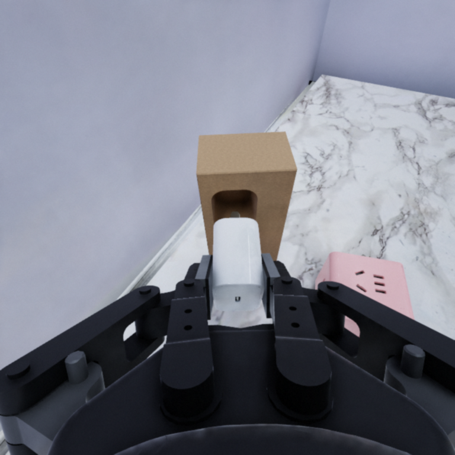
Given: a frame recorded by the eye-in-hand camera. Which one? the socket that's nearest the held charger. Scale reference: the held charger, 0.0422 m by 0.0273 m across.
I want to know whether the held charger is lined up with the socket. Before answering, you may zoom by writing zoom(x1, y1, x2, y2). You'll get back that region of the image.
zoom(150, 140, 360, 350)
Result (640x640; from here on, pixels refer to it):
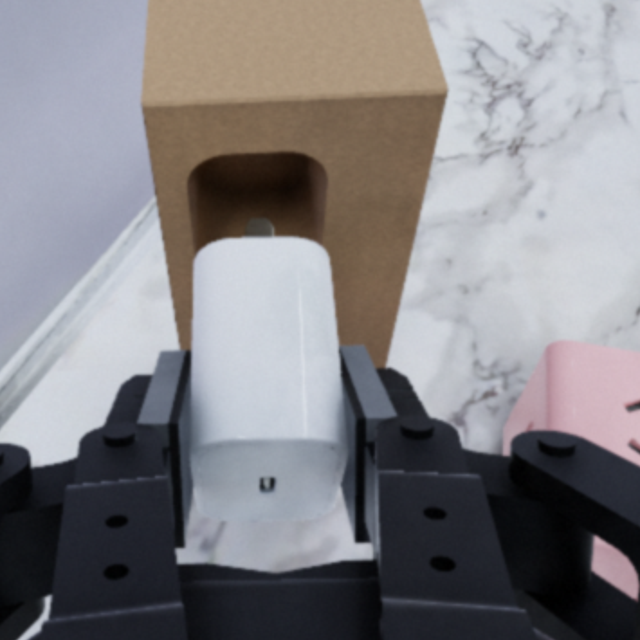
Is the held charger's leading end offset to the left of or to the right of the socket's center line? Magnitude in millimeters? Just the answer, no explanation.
0.1 mm left
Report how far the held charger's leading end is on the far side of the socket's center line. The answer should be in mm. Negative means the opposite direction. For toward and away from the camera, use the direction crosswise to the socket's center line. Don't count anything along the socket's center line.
-3.1
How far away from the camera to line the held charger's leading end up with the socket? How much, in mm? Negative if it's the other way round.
3.1
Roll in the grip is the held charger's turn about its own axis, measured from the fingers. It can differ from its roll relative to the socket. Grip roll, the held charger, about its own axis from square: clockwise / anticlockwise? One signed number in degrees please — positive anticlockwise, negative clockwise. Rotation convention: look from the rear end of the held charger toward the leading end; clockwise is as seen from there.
-1
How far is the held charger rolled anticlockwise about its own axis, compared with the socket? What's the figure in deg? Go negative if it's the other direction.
-1
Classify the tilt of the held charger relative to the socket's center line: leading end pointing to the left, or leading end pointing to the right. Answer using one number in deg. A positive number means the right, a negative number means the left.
1
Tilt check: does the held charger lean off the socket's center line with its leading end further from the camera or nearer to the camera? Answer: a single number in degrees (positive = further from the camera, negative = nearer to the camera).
-3
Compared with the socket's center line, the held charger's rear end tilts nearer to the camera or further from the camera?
Further
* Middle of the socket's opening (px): (257, 225)
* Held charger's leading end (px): (258, 237)
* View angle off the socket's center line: 48 degrees
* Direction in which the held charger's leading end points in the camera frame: [-0.01, -0.81, 0.58]
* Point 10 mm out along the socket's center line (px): (260, 258)
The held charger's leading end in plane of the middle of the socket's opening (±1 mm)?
No
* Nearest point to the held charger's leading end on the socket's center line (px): (259, 246)
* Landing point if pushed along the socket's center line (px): (256, 216)
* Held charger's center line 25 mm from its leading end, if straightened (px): (264, 328)
